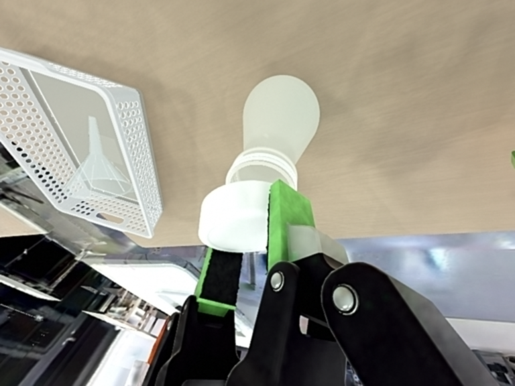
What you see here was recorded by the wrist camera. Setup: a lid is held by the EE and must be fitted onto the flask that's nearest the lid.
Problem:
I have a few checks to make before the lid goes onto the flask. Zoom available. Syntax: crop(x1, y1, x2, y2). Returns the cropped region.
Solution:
crop(170, 110, 340, 280)
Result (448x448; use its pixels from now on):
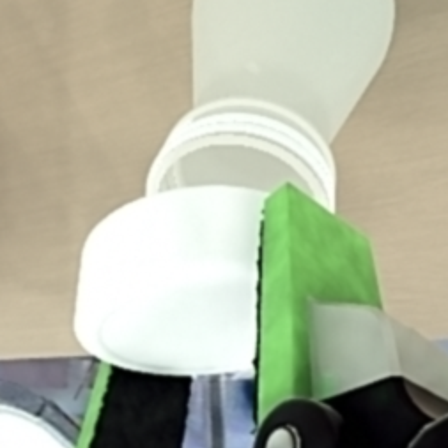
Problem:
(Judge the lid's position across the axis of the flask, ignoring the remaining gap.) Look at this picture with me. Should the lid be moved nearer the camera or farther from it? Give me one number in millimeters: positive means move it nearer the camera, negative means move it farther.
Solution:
+4.0 mm
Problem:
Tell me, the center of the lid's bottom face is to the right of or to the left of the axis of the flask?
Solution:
left
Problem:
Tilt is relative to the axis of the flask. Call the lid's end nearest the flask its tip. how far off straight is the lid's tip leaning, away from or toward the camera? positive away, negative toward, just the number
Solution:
-10°
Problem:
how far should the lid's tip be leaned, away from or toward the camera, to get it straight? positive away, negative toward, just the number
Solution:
+10°
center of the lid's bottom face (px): (205, 259)
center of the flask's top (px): (234, 215)
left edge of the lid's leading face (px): (83, 256)
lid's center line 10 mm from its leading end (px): (208, 298)
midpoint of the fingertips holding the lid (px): (222, 275)
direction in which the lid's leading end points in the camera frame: [-0.09, -0.80, 0.59]
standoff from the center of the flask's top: 1.34 cm
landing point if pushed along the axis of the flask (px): (217, 222)
